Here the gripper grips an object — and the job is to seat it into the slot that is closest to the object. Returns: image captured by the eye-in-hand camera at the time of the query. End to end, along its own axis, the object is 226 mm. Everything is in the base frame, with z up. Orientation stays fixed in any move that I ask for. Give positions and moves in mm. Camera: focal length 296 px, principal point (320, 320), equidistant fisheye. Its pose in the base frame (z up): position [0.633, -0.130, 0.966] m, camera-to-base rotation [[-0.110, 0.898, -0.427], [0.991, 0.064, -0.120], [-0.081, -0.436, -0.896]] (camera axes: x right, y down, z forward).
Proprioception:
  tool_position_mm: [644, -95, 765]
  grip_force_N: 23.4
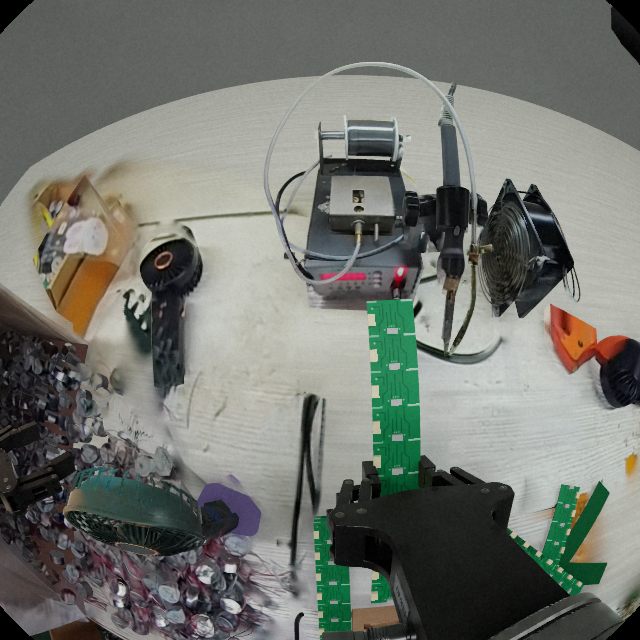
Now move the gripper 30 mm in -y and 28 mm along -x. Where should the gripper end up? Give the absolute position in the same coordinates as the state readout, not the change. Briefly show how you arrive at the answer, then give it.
Now at [644, -95, 765]
Move by [-28, -30, 0]
x: 644 - 28 = 616
y: -95 - 30 = -125
z: 765 + 0 = 765
Answer: [616, -125, 765]
